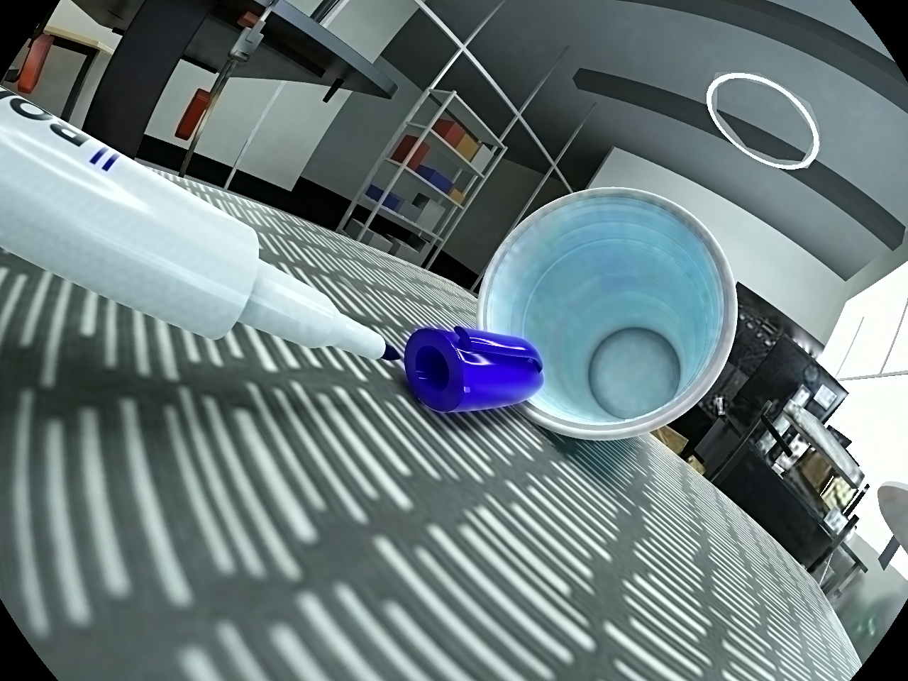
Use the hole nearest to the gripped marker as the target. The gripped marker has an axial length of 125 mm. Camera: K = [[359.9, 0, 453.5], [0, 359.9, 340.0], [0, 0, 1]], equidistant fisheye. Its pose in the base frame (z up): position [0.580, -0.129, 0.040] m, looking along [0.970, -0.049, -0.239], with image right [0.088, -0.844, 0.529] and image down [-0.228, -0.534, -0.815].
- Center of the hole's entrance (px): (432, 368)
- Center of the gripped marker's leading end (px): (399, 357)
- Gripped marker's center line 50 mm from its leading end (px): (150, 242)
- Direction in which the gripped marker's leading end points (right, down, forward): [0.48, 0.29, 0.83]
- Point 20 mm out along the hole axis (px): (363, 362)

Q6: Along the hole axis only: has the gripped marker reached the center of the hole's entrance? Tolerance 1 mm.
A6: No
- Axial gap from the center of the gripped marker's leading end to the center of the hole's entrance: 13 mm
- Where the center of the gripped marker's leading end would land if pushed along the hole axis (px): (442, 361)
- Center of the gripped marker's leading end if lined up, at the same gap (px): (389, 365)
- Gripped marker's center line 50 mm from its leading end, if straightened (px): (126, 322)

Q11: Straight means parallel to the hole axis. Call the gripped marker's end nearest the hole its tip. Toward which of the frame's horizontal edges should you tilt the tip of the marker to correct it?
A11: Toward the top edge

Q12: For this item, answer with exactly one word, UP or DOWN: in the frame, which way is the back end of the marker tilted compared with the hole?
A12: UP

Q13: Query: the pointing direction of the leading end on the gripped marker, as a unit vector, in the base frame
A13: [0.78, -0.60, -0.18]

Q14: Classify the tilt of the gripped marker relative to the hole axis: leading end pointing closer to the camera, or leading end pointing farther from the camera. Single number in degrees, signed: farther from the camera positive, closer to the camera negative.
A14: 8

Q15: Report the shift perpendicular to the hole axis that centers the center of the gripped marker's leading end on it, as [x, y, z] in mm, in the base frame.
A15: [1.1, 1.1, -3.1]

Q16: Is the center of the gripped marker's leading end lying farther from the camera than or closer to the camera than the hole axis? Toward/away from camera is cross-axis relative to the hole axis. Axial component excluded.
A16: Closer
